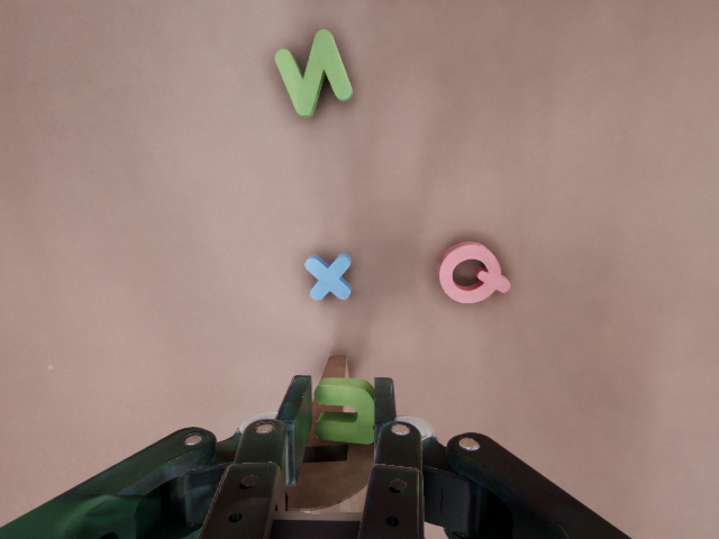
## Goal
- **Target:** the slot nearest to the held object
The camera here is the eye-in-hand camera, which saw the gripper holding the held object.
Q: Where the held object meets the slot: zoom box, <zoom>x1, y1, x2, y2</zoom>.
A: <zoom>240, 279, 500, 539</zoom>
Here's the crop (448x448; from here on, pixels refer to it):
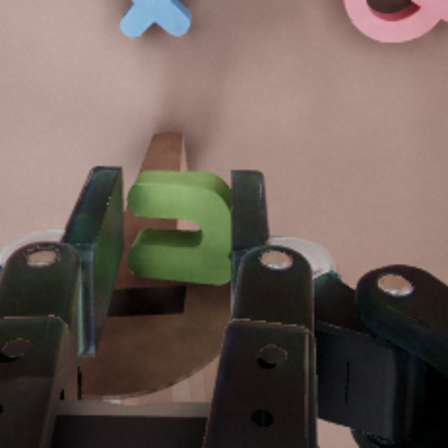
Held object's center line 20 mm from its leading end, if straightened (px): (176, 198)
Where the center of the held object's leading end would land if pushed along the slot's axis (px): (188, 295)
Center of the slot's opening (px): (131, 301)
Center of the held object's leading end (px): (185, 274)

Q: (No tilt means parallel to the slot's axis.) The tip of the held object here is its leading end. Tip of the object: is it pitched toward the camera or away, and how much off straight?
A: Toward, 8°

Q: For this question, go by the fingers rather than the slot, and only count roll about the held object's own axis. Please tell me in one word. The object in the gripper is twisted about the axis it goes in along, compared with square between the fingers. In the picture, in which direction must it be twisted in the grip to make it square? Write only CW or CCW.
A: CCW

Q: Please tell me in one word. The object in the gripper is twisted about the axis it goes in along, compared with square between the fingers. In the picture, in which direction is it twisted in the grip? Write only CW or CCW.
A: CW

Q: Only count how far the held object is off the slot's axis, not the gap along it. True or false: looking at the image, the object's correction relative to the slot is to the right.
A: False

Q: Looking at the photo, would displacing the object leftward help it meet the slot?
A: Yes
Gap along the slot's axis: 5.7 mm
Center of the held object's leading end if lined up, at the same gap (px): (127, 281)

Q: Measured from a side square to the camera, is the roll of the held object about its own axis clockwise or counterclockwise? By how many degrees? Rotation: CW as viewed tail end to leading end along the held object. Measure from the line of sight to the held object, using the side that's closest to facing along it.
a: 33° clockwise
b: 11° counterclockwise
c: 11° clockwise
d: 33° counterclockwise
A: c
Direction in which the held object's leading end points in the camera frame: [0.04, 0.99, 0.12]
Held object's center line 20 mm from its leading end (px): (181, 191)

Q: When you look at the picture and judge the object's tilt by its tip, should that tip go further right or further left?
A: The tip should go further right.

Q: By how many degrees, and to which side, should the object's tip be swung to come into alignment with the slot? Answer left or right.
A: 5 degrees, right

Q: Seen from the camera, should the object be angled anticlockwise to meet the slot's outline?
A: Yes

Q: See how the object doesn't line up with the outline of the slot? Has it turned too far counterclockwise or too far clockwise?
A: clockwise
